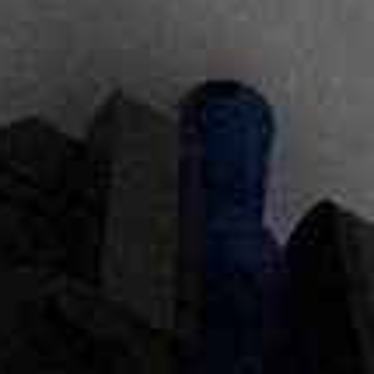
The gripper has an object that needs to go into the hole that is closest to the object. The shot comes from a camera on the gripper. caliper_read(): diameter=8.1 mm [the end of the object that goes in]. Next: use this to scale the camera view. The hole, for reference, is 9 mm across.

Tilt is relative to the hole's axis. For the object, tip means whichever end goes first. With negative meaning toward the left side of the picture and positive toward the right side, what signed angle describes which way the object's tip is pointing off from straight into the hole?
+14°
